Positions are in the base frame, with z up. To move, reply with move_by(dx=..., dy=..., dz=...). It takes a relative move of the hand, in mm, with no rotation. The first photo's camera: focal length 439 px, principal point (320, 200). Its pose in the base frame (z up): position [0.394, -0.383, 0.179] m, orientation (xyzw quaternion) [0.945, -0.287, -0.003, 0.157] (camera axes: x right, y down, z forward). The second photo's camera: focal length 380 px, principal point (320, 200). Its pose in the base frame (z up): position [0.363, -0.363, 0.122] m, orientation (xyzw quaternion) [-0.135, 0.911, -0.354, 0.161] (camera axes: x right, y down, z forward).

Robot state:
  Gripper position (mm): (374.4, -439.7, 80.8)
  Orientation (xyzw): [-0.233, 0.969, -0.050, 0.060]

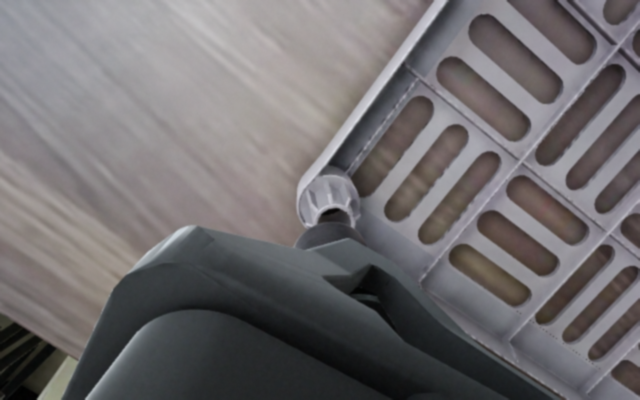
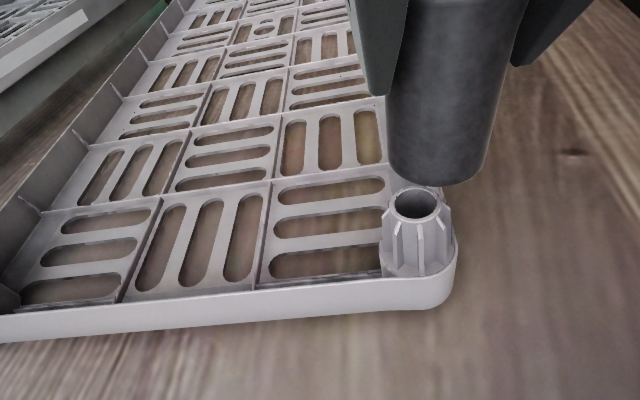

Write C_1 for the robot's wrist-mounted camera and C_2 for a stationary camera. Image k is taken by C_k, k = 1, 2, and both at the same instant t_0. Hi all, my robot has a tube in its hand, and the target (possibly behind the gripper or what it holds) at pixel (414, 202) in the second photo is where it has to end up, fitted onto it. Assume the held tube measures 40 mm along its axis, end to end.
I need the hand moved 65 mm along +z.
move_by(dx=0.0, dy=0.0, dz=65.0)
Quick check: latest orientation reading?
[-0.233, 0.969, -0.050, 0.060]
